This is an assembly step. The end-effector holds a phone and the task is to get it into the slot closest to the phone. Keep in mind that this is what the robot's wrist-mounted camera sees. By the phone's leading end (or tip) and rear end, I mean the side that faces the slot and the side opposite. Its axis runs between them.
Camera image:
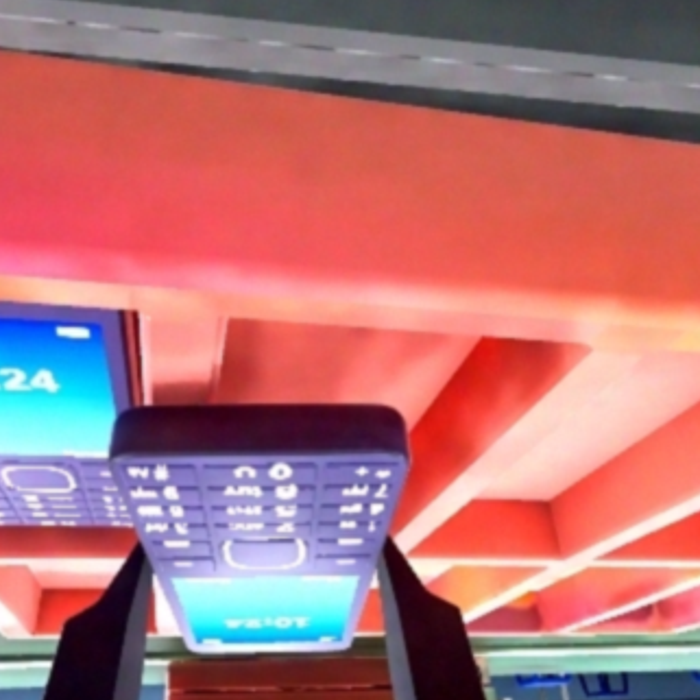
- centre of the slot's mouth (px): (325, 485)
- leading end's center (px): (266, 537)
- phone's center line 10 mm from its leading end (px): (266, 573)
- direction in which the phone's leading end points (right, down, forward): [-0.02, -0.84, 0.54]
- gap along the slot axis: 9.4 mm
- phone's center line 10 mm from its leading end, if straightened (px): (267, 575)
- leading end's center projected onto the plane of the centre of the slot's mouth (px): (265, 504)
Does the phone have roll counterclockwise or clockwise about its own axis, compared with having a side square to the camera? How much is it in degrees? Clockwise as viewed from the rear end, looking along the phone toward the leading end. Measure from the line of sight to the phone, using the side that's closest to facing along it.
counterclockwise, 1 degree
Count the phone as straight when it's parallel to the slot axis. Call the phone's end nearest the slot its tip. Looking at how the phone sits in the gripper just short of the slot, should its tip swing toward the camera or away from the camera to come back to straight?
Its tip should swing 7° toward the camera.
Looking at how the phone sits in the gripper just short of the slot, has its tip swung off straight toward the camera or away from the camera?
Its tip has swung 7° away from the camera.
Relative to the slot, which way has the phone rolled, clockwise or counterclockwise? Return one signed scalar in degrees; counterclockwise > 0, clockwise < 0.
+9
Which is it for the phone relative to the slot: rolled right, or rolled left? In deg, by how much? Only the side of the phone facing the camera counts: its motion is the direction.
left, 9 degrees
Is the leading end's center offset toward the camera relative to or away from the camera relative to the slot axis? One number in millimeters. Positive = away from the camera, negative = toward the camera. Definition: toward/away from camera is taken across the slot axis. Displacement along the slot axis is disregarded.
+13.1
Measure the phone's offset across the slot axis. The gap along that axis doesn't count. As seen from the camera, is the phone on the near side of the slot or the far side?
far
